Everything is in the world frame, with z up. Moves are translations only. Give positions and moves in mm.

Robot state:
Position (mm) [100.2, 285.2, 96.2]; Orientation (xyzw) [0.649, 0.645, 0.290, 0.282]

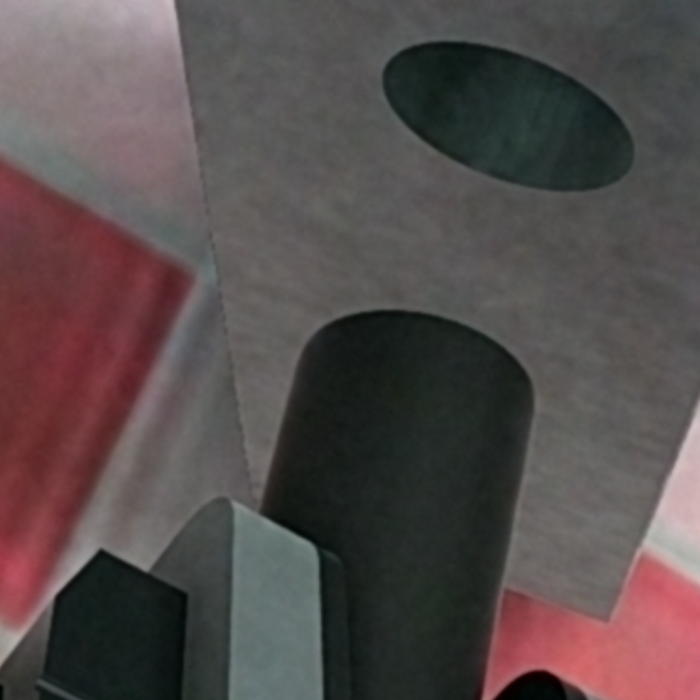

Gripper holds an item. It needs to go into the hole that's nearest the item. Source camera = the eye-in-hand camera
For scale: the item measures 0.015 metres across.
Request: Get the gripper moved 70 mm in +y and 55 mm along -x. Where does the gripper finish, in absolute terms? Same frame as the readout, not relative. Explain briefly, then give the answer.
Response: Now at [100.2, 285.2, 96.2]
Move by [-55.0, 70.0, 0.0]
x: 100.2 - 55.0 = 45.2
y: 285.2 + 70.0 = 355.2
z: 96.2 + 0.0 = 96.2
=> [45.2, 355.2, 96.2]
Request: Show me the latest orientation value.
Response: [0.649, 0.645, 0.290, 0.282]
